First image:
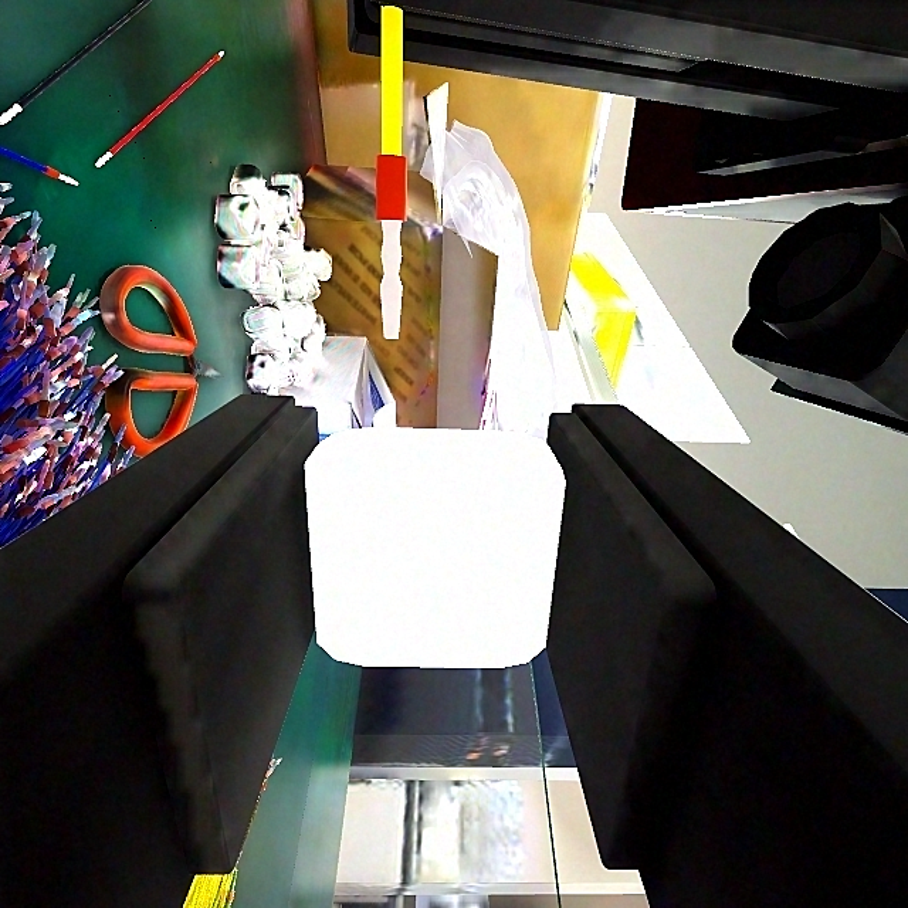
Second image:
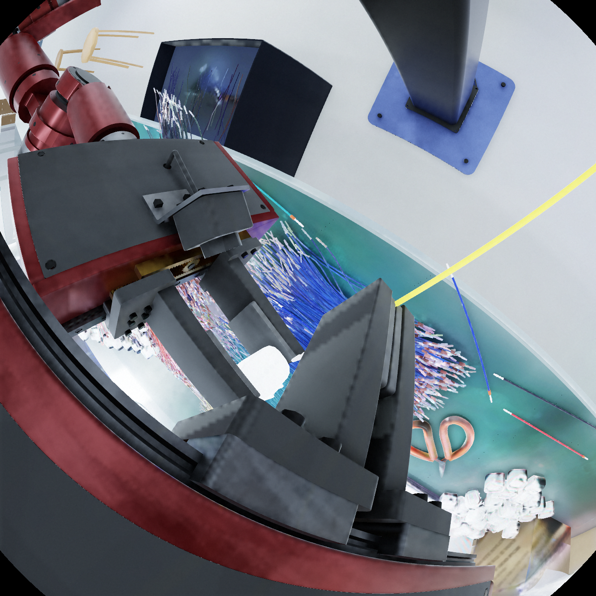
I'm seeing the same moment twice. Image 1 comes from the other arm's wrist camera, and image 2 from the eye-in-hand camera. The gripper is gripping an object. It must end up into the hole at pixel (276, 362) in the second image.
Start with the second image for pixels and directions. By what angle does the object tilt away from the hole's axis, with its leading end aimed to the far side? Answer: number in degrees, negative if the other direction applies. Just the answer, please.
1
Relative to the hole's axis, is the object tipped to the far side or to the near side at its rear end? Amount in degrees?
1 degree to the near side
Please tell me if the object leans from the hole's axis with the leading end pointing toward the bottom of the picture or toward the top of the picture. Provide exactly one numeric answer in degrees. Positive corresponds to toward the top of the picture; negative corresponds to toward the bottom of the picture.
-1
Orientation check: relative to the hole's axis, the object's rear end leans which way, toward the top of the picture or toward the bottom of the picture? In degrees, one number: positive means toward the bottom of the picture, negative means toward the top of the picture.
-1
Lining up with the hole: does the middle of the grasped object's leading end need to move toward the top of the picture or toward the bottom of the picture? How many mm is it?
3 mm up
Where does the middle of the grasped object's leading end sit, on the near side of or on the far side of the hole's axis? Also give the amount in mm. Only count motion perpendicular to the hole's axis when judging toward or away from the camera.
2 mm to the near side
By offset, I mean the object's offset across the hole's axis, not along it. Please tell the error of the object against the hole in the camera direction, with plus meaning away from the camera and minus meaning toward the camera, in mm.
-2 mm
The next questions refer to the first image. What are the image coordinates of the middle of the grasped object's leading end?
(391,338)
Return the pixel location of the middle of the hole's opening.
(367,450)
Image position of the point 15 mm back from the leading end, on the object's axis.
(391,187)
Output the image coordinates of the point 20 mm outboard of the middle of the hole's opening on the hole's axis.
(362,268)
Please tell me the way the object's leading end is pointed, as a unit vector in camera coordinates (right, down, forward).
[-0.05, 0.93, 0.37]
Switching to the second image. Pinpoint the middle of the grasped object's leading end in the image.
(292,360)
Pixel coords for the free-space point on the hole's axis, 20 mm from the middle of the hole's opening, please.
(303,348)
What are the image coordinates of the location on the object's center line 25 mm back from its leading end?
(331,340)
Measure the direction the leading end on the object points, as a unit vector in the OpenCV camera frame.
[-0.62, 0.47, 0.63]
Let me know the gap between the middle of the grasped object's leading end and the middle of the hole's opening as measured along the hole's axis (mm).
13
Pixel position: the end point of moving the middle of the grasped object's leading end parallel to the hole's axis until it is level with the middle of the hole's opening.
(276,368)
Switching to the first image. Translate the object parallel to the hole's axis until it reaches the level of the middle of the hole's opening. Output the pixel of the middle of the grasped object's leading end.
(391,445)
